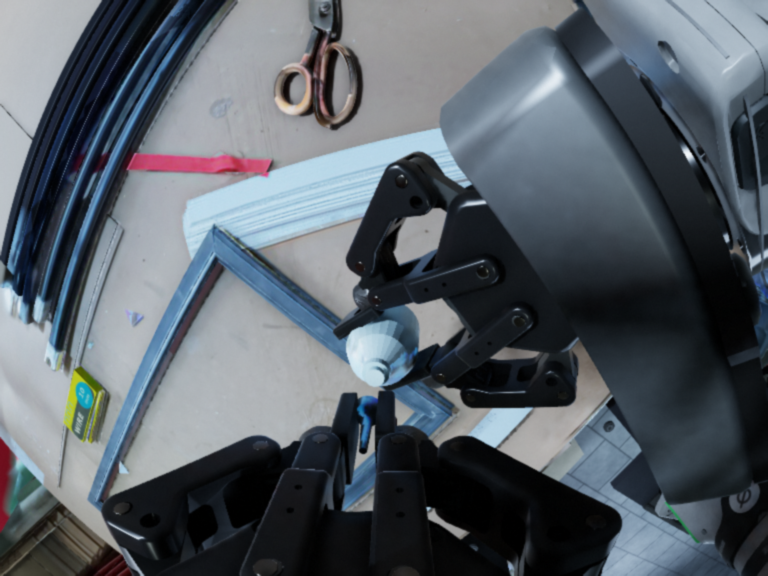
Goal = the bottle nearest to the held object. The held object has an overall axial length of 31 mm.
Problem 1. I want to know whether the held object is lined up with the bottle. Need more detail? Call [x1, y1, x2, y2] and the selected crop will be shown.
[290, 330, 430, 470]
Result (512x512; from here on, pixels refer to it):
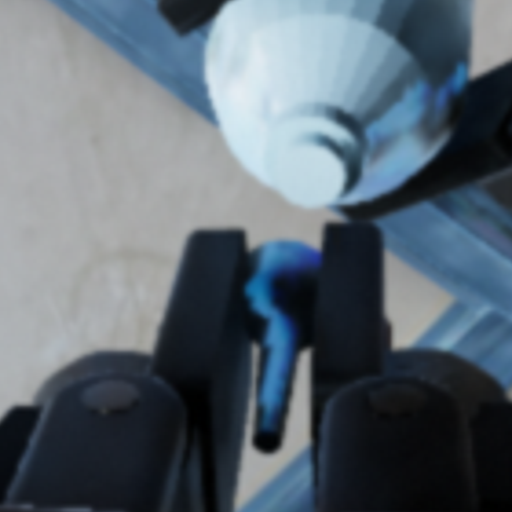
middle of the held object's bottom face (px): x=286, y=288
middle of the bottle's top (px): x=309, y=176
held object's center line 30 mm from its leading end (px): x=264, y=430
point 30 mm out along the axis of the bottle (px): x=284, y=298
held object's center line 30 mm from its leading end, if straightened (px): x=255, y=439
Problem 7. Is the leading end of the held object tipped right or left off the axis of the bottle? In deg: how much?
left, 1 deg
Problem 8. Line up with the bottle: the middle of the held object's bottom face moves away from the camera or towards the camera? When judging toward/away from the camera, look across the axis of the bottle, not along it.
towards
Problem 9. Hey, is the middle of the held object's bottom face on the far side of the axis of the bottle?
yes
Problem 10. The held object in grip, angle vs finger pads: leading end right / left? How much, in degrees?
right, 1 deg
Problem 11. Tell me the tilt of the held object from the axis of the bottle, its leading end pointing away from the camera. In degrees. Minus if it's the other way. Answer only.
3
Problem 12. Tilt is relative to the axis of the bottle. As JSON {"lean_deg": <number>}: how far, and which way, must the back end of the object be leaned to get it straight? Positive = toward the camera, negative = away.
{"lean_deg": -3}
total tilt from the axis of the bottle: 3 deg
